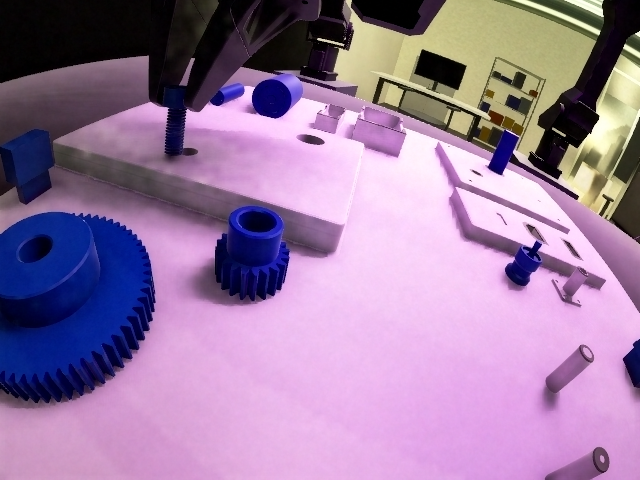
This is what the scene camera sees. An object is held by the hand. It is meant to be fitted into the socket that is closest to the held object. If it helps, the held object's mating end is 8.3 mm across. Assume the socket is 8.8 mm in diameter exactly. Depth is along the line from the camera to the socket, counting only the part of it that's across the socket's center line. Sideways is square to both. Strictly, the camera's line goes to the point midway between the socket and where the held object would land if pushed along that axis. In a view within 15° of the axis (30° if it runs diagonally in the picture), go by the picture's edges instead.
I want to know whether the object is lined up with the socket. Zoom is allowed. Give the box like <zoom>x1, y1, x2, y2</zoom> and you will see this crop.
<zoom>100, 70, 230, 200</zoom>
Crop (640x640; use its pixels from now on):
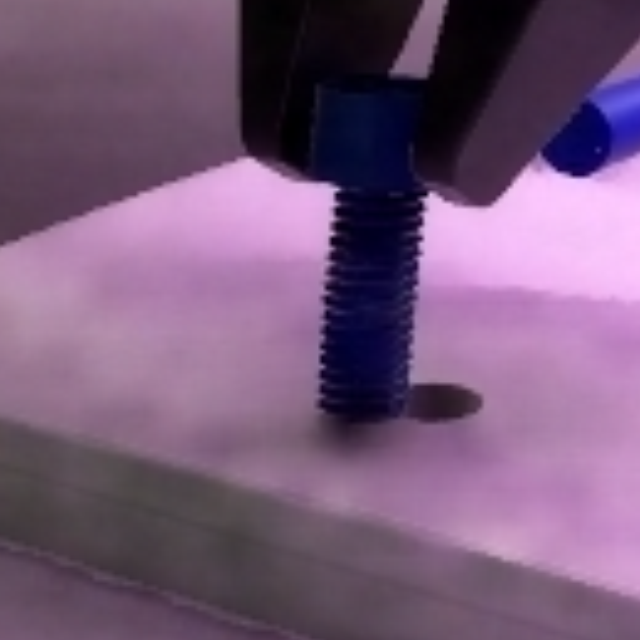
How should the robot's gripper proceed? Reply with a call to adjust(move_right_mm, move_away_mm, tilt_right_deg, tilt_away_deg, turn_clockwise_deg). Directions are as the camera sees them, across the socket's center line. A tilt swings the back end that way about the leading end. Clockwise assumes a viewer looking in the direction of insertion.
adjust(6.4, 5.7, -2, -4, 0)
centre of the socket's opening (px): [433, 400]
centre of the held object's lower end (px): [362, 408]
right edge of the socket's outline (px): [482, 400]
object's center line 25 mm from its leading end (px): [390, 123]
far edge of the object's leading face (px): [364, 393]
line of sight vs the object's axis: 71°
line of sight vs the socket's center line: 68°
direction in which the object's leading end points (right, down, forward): [-0.24, 0.83, 0.51]
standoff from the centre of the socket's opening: 1.7 mm
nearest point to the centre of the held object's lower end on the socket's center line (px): [434, 384]
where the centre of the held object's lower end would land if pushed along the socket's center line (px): [362, 426]
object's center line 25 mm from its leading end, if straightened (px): [376, 126]
